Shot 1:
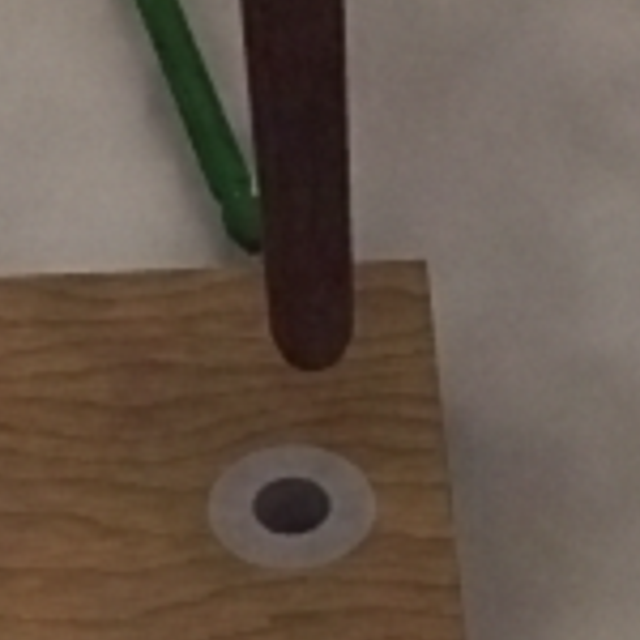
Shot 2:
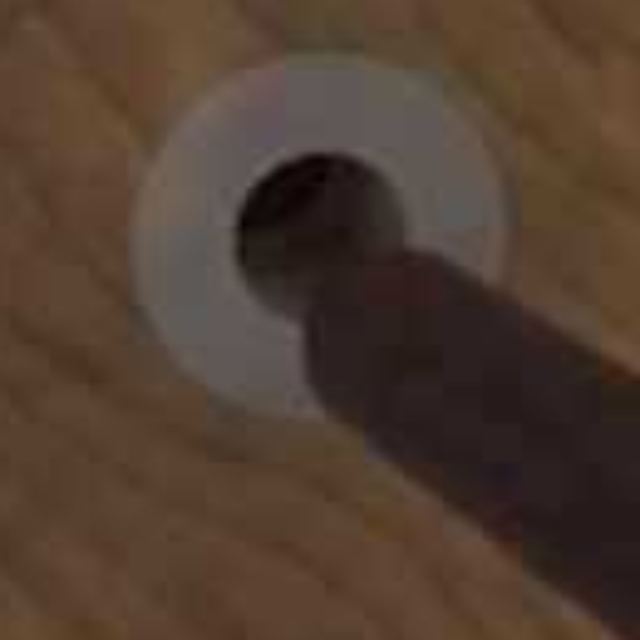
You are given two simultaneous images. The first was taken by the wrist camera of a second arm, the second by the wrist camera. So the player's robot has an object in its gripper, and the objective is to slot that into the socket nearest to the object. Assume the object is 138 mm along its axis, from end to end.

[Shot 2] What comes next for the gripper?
Tilt the object's back end 6° to the left and 2° toward the bottom of the picture, pivoting on its leading end. Move the object 2.8 mm to the right and 2.3 mm toward the bottom of the picture. Then guide it straight in.
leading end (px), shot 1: (313, 346)
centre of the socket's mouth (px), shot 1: (291, 505)
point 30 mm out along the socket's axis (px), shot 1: (286, 340)
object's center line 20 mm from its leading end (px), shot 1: (306, 229)
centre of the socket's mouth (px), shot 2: (322, 239)
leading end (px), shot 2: (374, 328)
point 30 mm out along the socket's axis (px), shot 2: (433, 372)
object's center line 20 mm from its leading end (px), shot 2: (499, 413)
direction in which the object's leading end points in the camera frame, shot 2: [-0.43, -0.27, 0.86]
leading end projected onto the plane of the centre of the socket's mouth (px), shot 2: (276, 208)
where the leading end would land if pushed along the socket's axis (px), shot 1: (316, 500)
